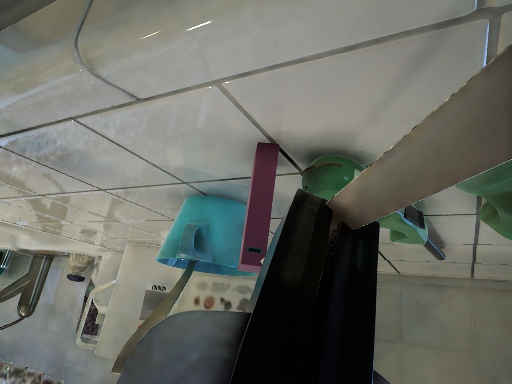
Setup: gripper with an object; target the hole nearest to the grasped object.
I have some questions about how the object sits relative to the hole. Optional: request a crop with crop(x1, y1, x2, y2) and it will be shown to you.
crop(220, 220, 320, 320)
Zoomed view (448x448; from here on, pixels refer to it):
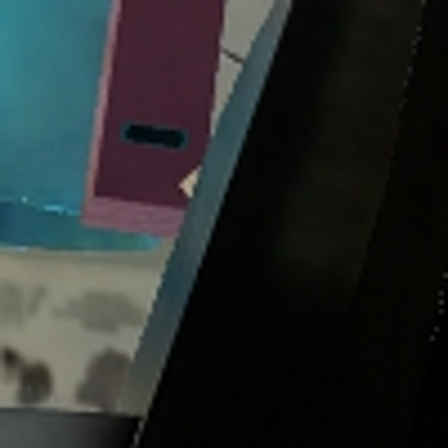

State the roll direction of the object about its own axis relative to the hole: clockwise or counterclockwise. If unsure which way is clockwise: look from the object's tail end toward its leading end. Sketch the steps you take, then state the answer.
Across its leading end, its midline runs from (183, 180) to (218, 220)
Matched to the hole, that would run from (175, 197) to (226, 204)
So it's rolled about 40° clockwise
So: clockwise

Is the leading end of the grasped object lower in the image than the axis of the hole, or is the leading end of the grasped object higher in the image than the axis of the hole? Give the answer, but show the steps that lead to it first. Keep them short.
Leading end at (200, 200), hole at (154, 135)
Gap along the axis ≈ 7.3 mm
Pushed straight in, it lands at (193, 207)
Its miss has a component of 71.3 px toward the bottom of the picture
Scale that way ≈ 8.07 px/mm
Offset = 71.3 / 8.07 = 8.8 mm
So: lower

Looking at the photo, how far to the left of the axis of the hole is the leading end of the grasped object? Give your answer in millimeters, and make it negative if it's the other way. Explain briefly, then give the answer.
Leading end at (200, 200), hole at (154, 135)
Gap along the axis ≈ 7.3 mm
Pushed straight in, it lands at (193, 207)
Its miss has a component of 39.0 px right
Scale that way ≈ 7.97 px/mm
Offset = 39.0 / 7.97 = 4.9 mm
So: -4.9

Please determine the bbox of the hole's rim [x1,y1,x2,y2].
[126, 123, 183, 148]

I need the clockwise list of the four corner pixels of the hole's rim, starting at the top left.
(128, 123), (183, 131), (181, 148), (126, 139)

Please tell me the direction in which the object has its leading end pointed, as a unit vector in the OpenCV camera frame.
[-0.07, 0.26, 0.96]

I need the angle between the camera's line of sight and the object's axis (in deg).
6°

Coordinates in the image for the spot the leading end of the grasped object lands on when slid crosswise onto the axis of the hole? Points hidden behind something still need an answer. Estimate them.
(160, 126)
